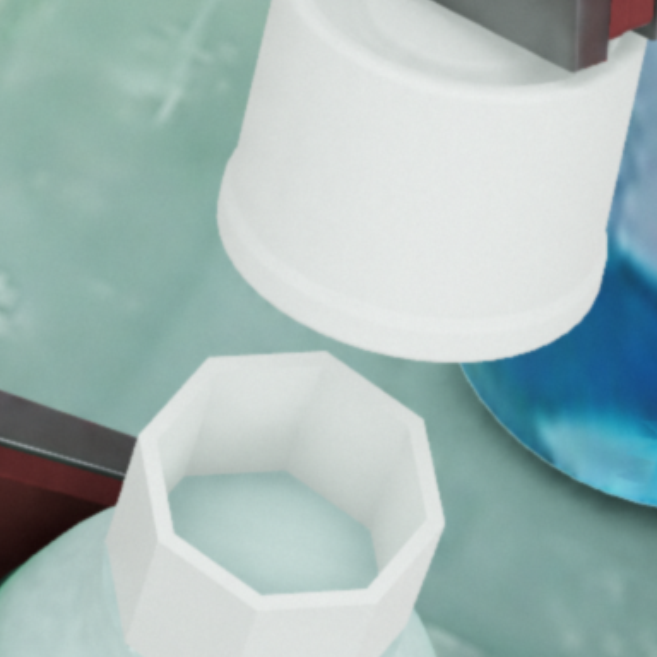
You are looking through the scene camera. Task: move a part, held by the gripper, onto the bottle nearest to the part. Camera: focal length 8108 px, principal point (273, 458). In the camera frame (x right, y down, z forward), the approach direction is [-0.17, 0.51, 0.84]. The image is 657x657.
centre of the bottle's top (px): (291, 479)
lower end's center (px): (406, 254)
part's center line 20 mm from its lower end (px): (452, 50)
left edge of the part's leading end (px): (218, 205)
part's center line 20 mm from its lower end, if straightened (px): (454, 117)
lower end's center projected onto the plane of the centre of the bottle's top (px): (354, 401)
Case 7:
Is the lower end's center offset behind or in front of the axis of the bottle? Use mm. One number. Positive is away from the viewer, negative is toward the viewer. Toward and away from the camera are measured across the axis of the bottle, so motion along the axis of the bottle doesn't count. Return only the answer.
9.3
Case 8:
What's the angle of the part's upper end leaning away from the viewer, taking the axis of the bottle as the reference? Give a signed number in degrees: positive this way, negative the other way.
21
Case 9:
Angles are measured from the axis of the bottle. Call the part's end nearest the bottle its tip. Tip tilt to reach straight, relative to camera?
21° away from the camera.
